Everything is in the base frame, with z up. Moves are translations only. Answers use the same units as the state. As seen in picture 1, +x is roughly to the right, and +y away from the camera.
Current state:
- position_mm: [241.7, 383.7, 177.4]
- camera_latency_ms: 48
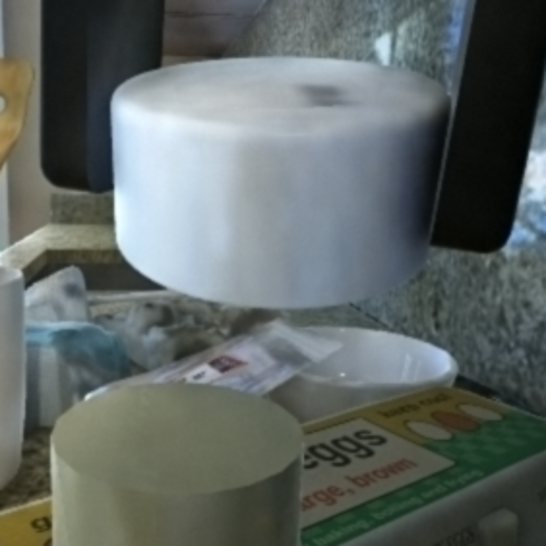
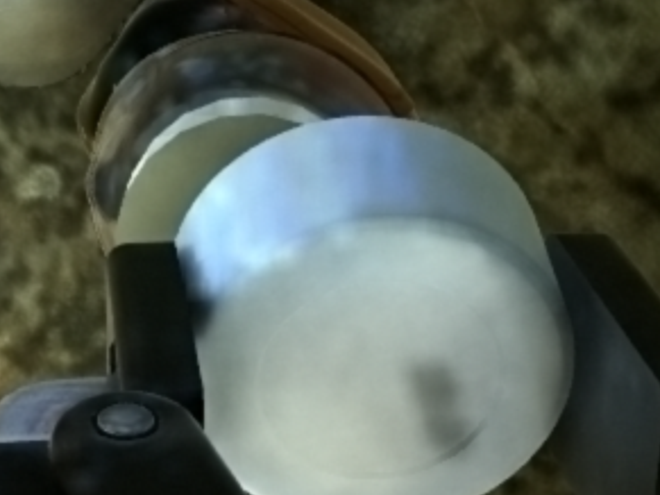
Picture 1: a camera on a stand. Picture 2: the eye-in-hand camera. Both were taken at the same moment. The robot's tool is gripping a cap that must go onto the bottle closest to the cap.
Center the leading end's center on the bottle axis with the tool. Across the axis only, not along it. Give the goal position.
[229.6, 383.7, 177.4]

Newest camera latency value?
48 ms
